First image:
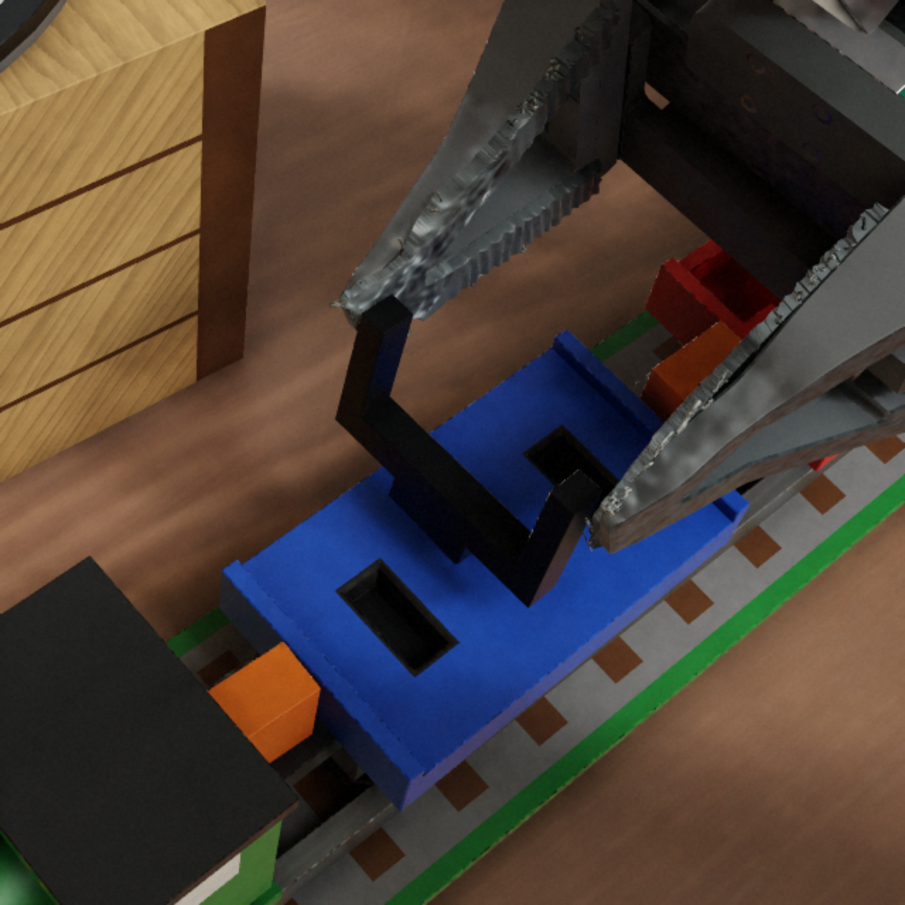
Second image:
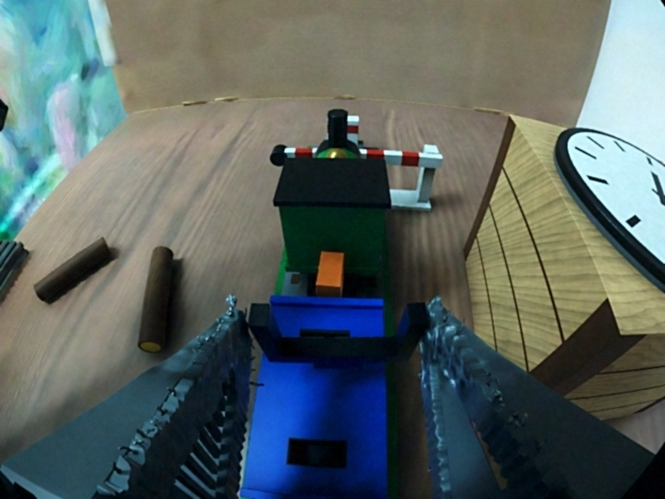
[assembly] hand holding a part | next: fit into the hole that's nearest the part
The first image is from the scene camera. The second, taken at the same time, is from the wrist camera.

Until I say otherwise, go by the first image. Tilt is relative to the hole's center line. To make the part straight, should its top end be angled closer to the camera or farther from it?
It should be angled closer to the camera.
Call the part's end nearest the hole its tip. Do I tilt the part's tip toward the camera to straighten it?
No.
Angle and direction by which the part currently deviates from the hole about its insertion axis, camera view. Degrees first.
2° counterclockwise
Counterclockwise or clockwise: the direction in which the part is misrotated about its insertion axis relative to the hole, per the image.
counterclockwise
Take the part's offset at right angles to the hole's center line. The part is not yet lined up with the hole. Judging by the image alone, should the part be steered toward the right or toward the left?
Toward the left
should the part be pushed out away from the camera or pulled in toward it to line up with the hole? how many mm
pulled in toward the camera, 16 mm
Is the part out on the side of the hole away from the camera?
Yes
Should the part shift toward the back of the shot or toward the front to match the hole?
Toward the front
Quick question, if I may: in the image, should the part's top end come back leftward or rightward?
It should come back 3° leftward.
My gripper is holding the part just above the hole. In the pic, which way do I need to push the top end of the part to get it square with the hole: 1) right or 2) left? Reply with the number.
2
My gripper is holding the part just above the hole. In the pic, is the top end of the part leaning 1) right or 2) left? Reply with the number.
1
